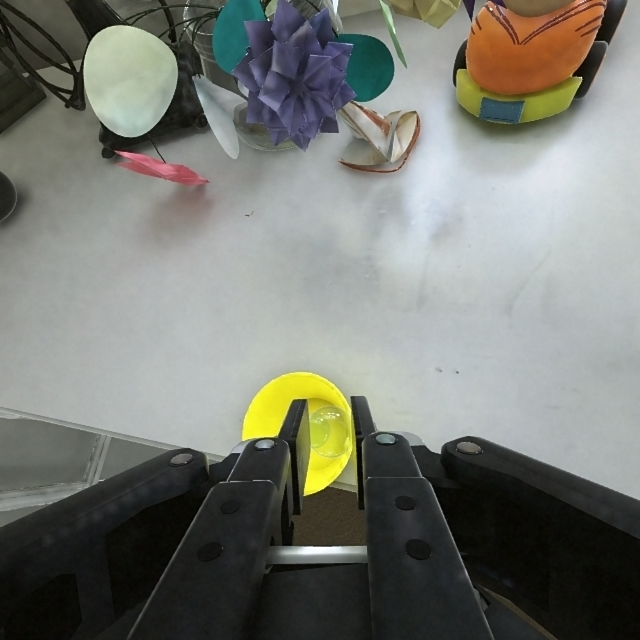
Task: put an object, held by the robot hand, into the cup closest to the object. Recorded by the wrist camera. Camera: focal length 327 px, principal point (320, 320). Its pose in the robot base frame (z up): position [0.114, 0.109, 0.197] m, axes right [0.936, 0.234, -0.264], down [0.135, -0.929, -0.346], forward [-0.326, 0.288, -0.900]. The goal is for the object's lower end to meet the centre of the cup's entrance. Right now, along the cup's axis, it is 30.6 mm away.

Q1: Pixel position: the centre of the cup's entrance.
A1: (295, 430)

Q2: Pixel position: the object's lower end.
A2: (330, 430)

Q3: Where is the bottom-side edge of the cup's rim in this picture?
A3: (285, 491)

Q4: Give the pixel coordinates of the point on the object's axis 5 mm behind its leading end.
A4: (330, 432)

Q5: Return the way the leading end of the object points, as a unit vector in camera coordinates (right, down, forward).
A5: [0.06, 0.16, 0.99]

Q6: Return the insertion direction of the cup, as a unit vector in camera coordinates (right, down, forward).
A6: [0.26, 0.35, 0.90]

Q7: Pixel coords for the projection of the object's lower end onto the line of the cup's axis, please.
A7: (270, 427)

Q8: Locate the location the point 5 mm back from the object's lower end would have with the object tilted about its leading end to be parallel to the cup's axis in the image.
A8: (327, 430)

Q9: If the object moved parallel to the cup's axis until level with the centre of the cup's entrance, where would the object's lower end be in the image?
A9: (345, 433)

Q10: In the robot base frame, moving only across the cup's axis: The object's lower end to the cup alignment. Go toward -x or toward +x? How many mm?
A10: -x, 25.2 mm

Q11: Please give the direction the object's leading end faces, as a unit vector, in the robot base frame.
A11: [-0.24, 0.15, -0.96]

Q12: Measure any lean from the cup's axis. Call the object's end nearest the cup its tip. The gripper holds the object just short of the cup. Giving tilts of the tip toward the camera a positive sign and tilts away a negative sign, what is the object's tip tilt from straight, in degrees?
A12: -13°

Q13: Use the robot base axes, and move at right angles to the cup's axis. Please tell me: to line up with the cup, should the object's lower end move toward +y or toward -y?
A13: -y

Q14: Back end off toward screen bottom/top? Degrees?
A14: Toward screen bottom, 10°

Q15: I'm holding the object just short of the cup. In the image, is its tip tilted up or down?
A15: Up

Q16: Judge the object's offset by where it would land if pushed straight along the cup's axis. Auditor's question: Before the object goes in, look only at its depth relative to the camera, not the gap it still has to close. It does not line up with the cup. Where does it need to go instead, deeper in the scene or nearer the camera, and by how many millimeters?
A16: Deeper in the scene, 25.6 mm
